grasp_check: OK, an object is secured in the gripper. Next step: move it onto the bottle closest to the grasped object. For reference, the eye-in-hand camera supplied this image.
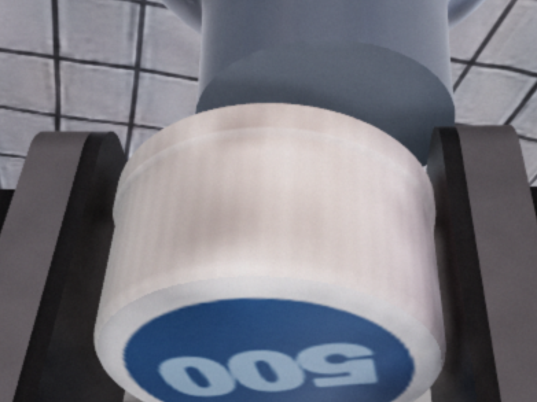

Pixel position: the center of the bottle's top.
(323, 128)

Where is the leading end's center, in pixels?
(274, 212)

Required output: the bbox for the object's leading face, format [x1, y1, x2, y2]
[118, 101, 434, 292]

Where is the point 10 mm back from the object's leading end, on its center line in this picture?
(271, 299)

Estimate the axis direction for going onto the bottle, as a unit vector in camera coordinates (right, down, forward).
[0.04, -0.85, 0.53]

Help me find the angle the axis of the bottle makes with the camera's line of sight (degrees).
54

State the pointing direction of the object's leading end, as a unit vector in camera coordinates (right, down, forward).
[0.05, -0.78, 0.62]

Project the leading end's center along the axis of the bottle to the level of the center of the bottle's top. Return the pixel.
(276, 160)

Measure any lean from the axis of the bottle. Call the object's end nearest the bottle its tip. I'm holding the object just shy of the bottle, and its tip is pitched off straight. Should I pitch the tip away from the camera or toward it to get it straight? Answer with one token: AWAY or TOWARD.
TOWARD

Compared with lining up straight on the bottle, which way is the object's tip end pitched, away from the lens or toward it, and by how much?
Away from the lens, 7°

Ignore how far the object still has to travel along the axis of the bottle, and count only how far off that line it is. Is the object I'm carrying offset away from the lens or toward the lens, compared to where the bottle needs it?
It's offset away from the lens.

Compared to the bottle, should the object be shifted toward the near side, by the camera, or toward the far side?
Toward the near side, 5.7 mm.

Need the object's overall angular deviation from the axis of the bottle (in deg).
7
